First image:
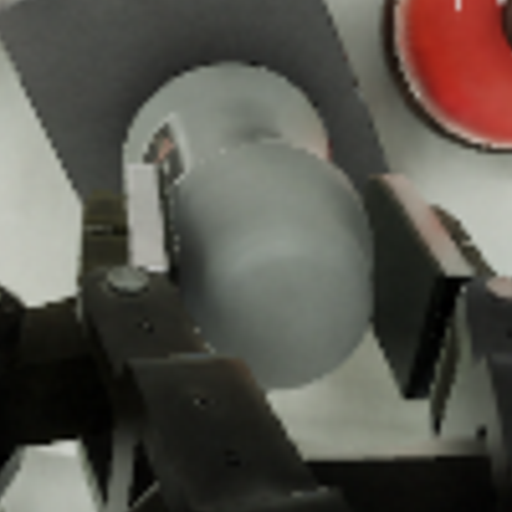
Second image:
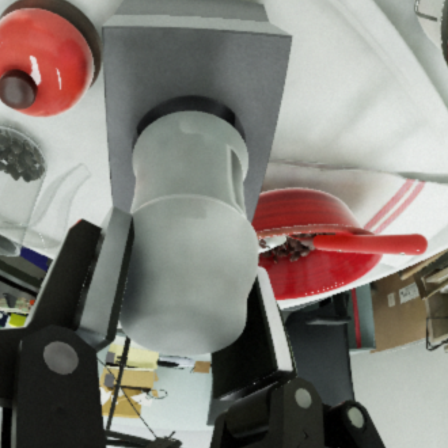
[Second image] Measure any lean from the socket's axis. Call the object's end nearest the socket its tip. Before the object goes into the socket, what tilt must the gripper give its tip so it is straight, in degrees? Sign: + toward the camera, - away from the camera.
+2°

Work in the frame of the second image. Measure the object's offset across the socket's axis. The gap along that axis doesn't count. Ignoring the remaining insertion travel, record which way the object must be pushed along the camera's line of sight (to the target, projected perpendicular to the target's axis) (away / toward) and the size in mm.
Toward, 2.2 mm

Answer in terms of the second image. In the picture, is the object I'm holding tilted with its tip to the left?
No
